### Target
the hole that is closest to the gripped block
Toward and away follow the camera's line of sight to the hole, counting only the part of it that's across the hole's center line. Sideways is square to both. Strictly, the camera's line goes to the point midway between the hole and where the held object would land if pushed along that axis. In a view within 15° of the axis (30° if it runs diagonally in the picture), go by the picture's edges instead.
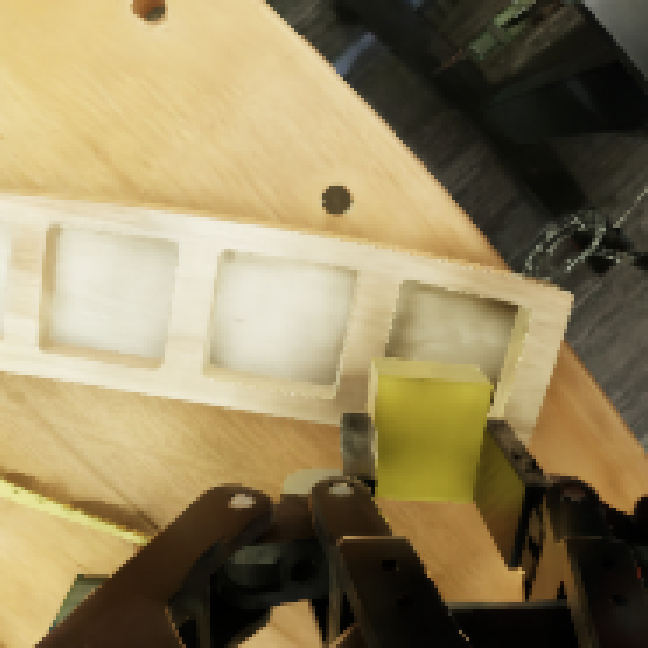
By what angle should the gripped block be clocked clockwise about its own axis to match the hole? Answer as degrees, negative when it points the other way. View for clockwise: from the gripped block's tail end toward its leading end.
7
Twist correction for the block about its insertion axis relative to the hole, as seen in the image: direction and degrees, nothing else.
clockwise 7°
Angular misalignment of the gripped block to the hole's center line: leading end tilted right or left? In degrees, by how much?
1° left
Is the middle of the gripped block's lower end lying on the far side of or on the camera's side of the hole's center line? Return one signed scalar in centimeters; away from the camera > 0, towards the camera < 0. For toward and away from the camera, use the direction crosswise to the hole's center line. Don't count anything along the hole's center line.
0.37
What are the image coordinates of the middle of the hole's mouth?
(453, 356)
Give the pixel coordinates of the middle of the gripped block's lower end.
(418, 419)
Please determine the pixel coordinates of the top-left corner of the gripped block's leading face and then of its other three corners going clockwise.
(371, 356), (477, 364), (459, 477), (359, 471)
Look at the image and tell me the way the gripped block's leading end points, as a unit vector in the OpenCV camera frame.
[-0.03, -0.37, 0.93]
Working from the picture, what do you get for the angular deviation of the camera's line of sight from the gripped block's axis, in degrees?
22
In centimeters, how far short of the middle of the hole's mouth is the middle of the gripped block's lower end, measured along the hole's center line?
Unclear from this far: about 0.50 to 2.50 cm. A closer look would help.
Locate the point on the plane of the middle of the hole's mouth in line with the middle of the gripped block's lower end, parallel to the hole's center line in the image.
(408, 397)
